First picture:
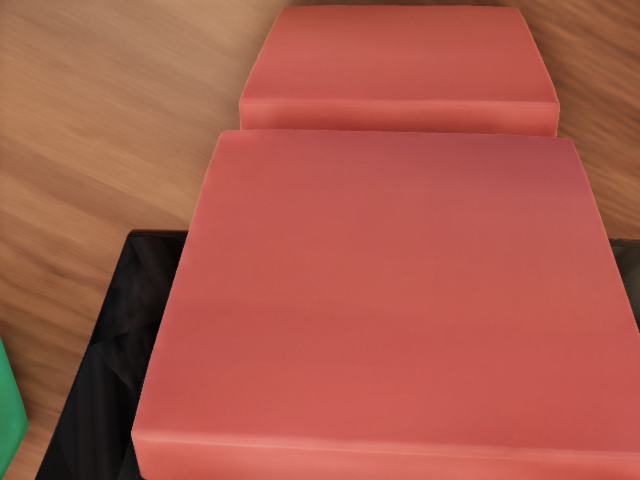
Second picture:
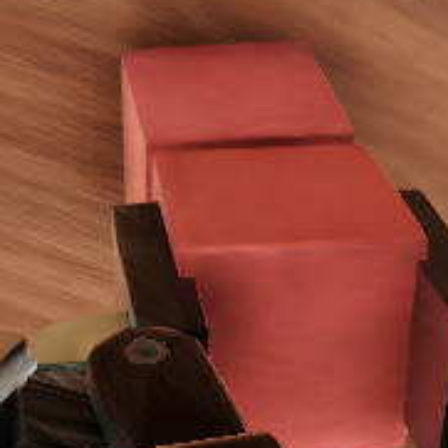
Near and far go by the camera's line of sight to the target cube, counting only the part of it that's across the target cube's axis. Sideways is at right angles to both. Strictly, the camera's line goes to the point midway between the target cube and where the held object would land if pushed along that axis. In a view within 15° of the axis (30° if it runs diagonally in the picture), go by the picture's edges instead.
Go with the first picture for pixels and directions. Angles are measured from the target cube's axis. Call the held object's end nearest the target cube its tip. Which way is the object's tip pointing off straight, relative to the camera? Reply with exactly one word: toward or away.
toward
